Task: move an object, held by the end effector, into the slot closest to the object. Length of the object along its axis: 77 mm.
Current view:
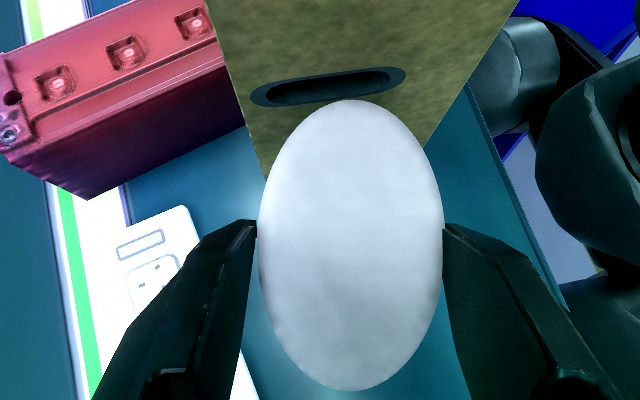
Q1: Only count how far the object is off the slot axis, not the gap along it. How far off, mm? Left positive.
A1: -6.4 mm
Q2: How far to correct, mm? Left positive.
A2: 6.4 mm
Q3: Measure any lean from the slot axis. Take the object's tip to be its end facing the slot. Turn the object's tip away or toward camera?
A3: away
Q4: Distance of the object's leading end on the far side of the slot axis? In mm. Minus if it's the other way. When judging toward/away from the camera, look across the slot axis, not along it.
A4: -1.9
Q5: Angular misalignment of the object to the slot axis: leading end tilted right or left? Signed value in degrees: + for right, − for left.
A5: 12
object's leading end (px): (353, 100)
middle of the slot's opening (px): (328, 88)
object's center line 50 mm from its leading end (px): (350, 280)
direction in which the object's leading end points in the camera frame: [0.03, -0.98, 0.18]
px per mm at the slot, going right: 3.4
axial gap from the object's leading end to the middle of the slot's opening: 6.8 mm
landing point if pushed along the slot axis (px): (349, 79)
